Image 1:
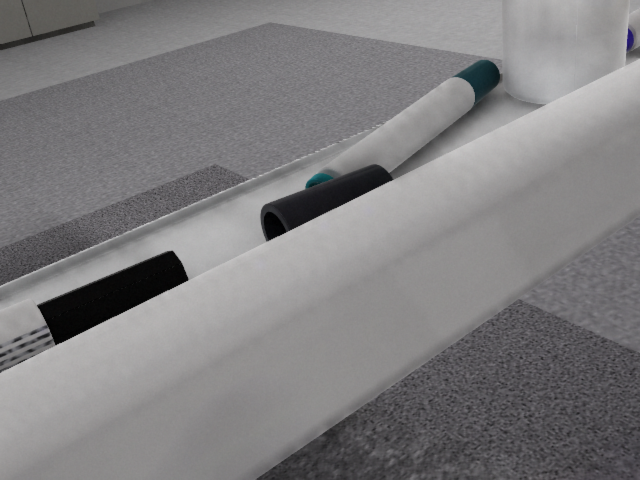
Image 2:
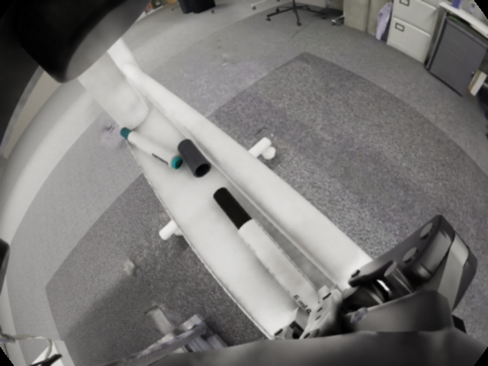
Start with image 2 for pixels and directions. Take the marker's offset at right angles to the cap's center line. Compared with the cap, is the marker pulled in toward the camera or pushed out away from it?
Pulled in
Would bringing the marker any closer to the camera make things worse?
Yes
